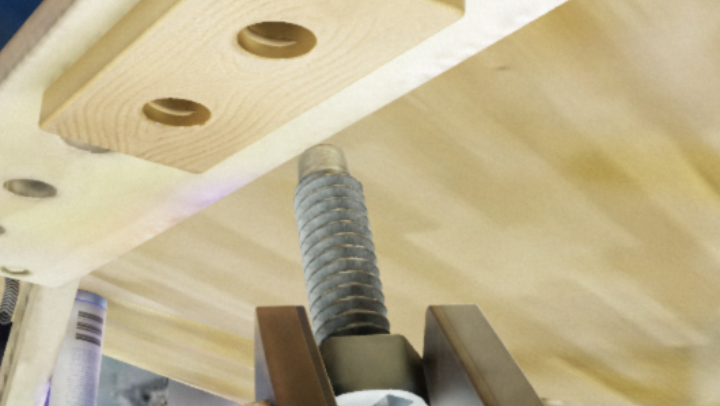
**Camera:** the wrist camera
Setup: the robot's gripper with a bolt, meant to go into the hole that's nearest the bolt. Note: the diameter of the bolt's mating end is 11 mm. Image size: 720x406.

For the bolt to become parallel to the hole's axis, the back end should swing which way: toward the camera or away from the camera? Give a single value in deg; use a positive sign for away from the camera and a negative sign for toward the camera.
20
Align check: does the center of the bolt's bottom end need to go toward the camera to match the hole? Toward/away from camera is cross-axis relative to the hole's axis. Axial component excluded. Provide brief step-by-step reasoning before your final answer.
Leading end at (321, 159), hole at (276, 41)
Gap along the axis ≈ 20.8 mm
Pushed straight in, it lands at (328, 46)
Its miss has a component of 3.2 px away from the camera
Scale that way ≈ 2.82 px/mm
Offset = 3.2 / 2.82 = 1.1 mm
=> Yes
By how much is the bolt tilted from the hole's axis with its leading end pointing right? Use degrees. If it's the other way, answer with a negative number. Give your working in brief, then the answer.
Leading end at (321, 159)
30 mm back along its center line: (346, 304)
If it were straight, that would be at (310, 333)
The difference has a component of 31.7 px right
At about 6.56 px/mm, that's 31.7 / 6.56 = 4.8 mm
Its back end leans asin(4.8 / 30) = 9° that way, so its leading end points left
=> -9
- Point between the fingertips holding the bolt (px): (362, 368)
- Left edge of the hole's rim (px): (236, 40)
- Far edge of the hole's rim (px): (276, 60)
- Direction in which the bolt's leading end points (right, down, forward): [-0.02, -0.80, 0.61]
